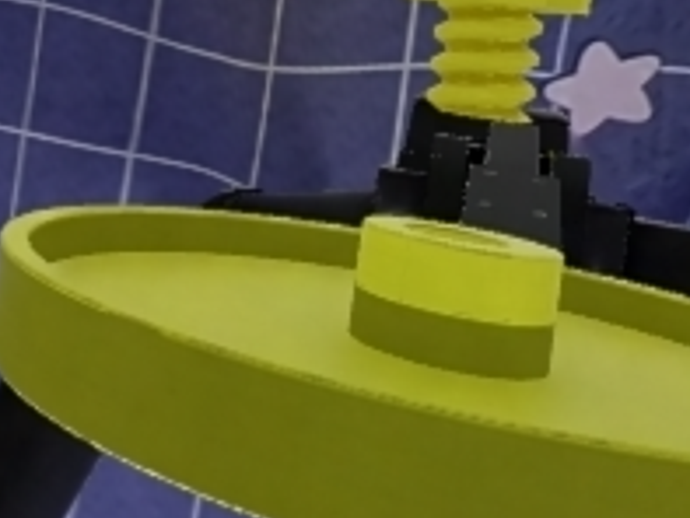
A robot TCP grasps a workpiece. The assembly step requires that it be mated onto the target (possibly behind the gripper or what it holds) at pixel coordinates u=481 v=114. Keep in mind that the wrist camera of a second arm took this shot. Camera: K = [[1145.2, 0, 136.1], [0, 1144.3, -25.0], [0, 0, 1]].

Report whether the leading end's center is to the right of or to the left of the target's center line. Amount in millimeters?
left, 1 mm
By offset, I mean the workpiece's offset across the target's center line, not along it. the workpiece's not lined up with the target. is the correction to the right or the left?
to the right
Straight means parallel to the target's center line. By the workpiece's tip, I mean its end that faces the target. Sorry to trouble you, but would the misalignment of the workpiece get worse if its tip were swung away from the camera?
Yes
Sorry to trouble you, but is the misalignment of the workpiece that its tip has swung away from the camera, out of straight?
Yes
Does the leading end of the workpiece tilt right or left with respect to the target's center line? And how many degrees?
right, 1°
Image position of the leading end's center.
[461, 235]
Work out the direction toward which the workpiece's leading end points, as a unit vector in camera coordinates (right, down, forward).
[0.15, -0.99, 0.07]
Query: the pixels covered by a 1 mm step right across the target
4.9
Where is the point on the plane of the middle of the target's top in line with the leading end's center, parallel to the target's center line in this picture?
[475, 114]
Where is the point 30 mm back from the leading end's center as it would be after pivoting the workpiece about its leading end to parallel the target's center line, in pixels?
[444, 375]
